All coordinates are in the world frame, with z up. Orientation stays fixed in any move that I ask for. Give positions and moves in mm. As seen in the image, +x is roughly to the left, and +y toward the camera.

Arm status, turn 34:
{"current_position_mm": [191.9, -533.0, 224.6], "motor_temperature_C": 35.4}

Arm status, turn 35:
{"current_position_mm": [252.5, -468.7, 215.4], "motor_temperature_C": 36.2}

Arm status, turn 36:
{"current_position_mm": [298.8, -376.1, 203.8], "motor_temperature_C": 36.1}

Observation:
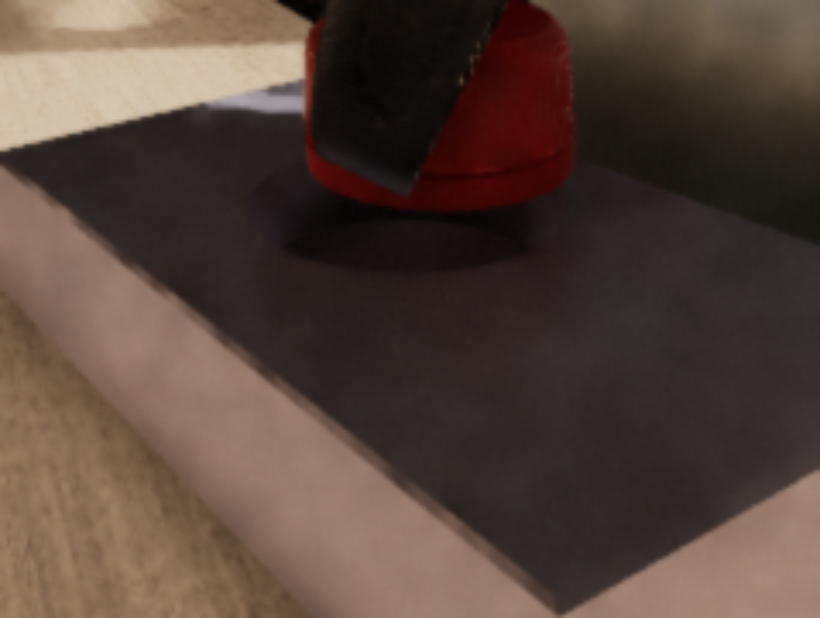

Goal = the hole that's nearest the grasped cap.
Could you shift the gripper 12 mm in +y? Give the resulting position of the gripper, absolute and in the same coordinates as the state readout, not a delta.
[298.8, -364.1, 203.8]

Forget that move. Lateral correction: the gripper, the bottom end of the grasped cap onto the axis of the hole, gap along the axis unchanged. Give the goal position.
[303.5, -372.3, 203.8]
